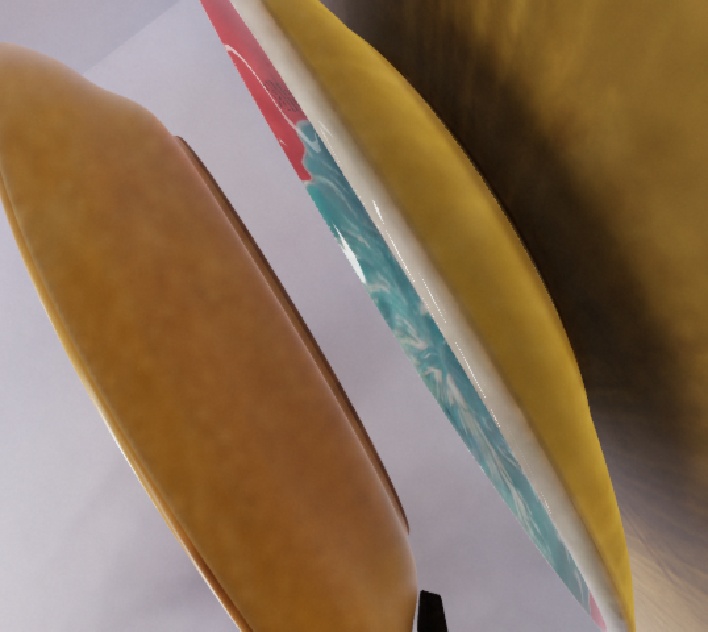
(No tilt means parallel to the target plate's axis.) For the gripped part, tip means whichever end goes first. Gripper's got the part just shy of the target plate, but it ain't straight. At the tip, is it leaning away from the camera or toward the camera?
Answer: Away
